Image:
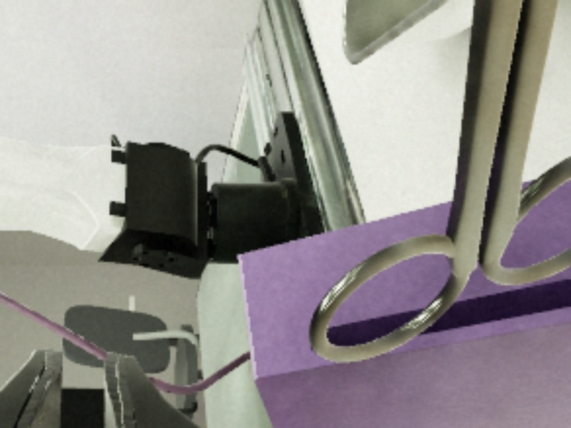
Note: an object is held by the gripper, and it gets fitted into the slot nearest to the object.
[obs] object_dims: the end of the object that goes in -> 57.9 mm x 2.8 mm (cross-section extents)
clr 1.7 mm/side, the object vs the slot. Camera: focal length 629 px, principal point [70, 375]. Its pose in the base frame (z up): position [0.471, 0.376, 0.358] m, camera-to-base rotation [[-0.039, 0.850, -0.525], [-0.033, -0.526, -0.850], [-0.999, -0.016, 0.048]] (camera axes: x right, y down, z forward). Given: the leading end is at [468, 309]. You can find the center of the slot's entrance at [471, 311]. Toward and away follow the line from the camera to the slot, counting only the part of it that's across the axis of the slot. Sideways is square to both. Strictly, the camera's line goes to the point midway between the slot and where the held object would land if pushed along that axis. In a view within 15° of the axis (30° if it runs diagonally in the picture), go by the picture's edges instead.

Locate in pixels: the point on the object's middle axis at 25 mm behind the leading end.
[481, 224]
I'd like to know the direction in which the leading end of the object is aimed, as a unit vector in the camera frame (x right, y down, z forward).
[0.42, 0.44, 0.79]
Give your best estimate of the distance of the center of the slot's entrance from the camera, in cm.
14.9 cm
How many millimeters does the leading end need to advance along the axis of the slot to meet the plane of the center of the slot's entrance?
8.7 mm
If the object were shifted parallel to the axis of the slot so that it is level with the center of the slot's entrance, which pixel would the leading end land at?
[465, 334]
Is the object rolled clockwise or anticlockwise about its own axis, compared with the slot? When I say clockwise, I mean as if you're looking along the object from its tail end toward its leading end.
Anticlockwise
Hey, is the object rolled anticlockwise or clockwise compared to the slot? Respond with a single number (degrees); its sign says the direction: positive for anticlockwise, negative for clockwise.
18
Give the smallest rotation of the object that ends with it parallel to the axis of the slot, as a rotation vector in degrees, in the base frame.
[0, -1, 3]
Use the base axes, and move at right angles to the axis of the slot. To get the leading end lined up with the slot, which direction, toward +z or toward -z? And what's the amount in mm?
2.1 mm -z
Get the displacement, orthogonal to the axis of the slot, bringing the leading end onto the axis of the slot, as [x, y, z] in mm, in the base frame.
[-4.9, 0.9, -2.1]
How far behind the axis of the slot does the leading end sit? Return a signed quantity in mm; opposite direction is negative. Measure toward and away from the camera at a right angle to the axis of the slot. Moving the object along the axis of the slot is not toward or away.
-5.4
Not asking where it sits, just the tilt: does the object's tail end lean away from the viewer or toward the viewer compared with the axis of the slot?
Toward
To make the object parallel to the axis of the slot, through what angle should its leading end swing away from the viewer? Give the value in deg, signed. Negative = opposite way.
-3
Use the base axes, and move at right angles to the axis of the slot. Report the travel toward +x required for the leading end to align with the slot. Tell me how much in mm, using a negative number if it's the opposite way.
-4.9
